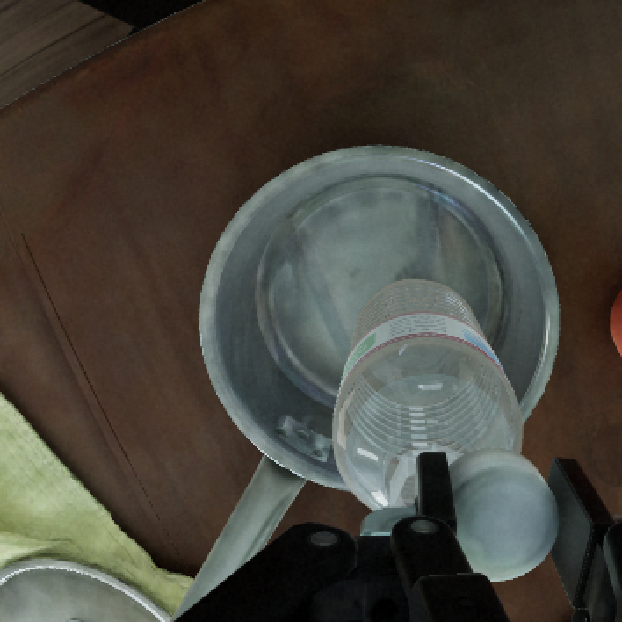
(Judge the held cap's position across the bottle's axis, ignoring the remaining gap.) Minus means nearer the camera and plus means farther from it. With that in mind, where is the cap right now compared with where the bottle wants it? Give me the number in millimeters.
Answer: -2.2 mm
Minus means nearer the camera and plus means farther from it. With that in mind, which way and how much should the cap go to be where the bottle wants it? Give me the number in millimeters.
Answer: +2.2 mm
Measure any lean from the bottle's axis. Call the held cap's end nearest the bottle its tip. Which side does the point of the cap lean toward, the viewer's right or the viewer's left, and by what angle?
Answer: The viewer's left, 3°
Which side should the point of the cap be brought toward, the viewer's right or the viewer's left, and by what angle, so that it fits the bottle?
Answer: The viewer's right, 3°
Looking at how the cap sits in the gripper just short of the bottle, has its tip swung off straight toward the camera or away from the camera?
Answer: Its tip has swung 7° away from the camera.
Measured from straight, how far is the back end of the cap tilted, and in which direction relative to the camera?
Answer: 7°, toward the camera
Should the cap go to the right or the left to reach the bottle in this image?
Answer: The left
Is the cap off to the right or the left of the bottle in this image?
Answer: The right
